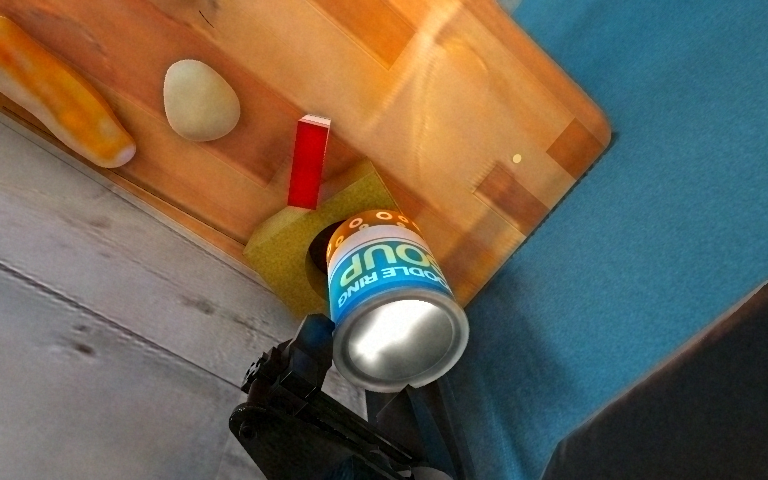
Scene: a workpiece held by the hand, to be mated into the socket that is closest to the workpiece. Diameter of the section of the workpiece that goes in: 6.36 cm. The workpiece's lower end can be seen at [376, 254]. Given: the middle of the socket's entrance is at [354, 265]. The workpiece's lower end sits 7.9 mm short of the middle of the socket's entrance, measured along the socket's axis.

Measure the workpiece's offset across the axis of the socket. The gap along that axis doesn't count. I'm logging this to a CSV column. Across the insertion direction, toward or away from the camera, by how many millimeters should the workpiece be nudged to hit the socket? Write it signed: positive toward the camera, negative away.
-8.3
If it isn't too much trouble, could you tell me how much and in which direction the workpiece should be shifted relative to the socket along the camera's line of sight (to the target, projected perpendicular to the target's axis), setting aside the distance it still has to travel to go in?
8.3 mm away from the camera
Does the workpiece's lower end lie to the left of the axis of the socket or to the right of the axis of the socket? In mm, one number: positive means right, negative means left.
15.3
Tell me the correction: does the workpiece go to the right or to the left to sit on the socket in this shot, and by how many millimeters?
To the left, 15.3 millimeters
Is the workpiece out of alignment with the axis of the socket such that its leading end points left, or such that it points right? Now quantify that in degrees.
1° left
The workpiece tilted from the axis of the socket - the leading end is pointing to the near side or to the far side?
near side
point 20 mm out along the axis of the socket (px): [356, 278]
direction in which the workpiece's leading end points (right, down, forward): [-0.16, -0.49, 0.85]
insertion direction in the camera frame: [-0.13, -0.36, 0.92]
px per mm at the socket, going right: 1.5
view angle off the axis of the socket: 25°
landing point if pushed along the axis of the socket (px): [375, 249]
